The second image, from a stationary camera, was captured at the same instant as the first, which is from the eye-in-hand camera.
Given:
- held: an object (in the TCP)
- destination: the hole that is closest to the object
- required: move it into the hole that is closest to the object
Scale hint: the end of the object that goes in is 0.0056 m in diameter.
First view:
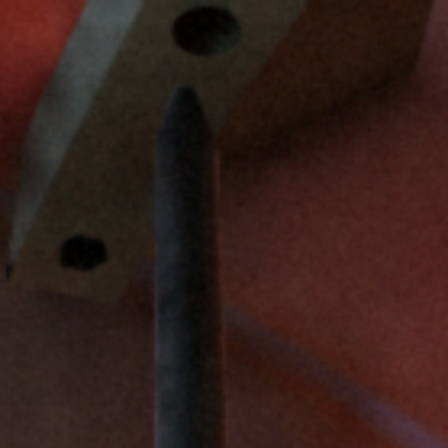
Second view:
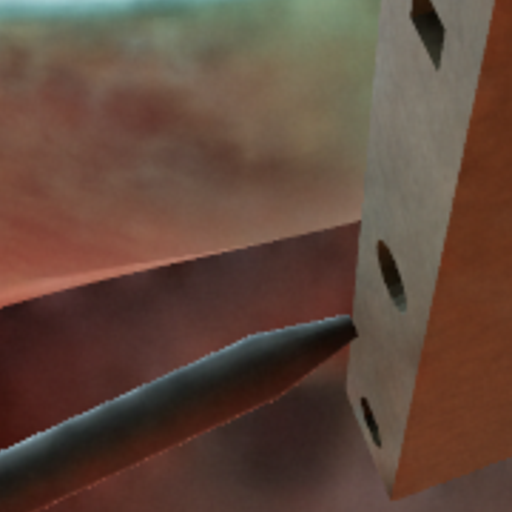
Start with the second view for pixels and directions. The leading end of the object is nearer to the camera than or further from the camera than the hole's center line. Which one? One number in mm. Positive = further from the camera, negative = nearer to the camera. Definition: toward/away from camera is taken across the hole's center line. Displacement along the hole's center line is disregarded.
5.4

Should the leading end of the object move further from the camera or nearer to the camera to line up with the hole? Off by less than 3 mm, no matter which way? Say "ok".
nearer

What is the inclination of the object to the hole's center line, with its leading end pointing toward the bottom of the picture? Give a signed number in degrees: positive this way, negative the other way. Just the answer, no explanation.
-5

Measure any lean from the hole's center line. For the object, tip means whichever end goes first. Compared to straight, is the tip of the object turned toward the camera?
Yes

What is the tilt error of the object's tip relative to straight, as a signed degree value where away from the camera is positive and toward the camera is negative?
-5°

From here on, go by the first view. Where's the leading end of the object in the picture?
(184, 92)

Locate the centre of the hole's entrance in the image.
(206, 31)

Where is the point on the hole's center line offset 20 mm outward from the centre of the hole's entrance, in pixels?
(208, 140)

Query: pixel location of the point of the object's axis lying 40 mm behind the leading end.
(184, 405)

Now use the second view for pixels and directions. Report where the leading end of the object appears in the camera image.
(353, 325)

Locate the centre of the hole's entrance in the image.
(391, 276)

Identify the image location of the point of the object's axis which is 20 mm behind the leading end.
(131, 426)

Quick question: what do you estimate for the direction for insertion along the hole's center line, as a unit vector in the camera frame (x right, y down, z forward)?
[0.93, -0.30, 0.22]

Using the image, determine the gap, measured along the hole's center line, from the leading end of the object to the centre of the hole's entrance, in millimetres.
3.2 mm

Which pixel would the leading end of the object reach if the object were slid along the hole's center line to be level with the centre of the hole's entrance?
(389, 313)

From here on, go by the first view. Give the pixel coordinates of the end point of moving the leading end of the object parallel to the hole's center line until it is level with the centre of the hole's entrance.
(185, 76)

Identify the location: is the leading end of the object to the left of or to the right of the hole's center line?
left

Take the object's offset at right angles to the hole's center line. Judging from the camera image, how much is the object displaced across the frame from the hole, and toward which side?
2.0 mm toward the left

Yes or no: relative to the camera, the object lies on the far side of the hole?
Yes

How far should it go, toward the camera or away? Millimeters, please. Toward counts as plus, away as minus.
+5.7 mm
